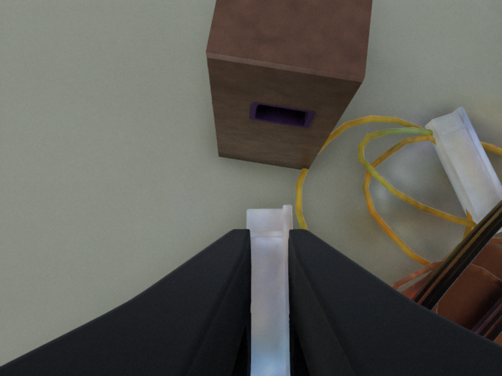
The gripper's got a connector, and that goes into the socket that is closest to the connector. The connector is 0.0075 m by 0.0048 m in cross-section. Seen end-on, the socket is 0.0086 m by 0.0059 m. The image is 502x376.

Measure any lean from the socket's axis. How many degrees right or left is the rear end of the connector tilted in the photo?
9° right.

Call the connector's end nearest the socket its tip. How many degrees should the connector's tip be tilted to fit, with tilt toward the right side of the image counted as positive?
9°

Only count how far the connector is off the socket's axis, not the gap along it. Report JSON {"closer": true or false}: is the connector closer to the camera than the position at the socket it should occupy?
{"closer": false}
